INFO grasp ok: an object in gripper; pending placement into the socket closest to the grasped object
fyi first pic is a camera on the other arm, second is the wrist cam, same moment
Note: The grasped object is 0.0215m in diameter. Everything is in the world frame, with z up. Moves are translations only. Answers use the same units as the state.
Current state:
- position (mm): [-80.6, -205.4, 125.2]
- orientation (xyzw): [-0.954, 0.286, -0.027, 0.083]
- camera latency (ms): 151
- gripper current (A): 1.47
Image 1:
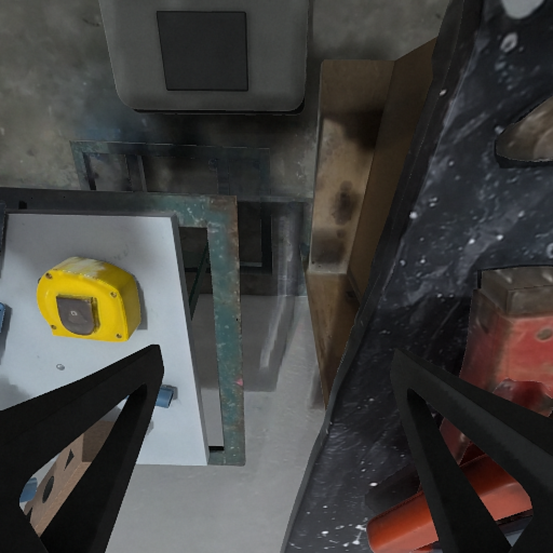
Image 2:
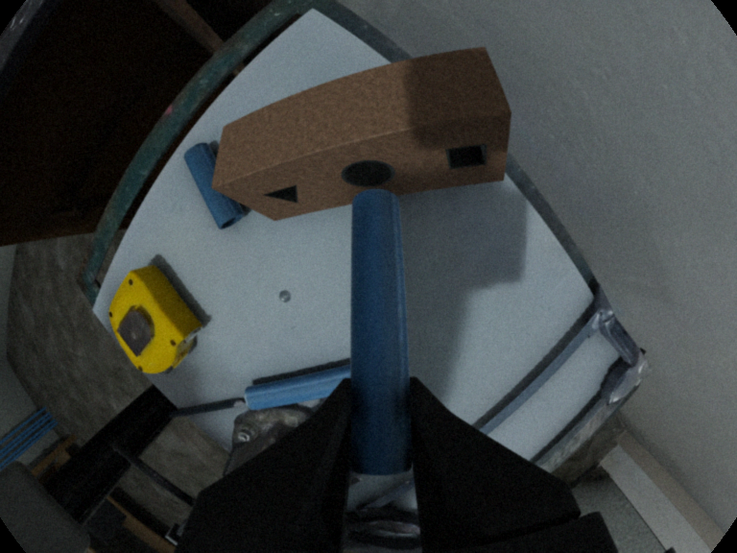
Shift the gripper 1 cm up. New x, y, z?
[-80.6, -205.4, 135.2]
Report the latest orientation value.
[-0.954, 0.286, -0.027, 0.083]
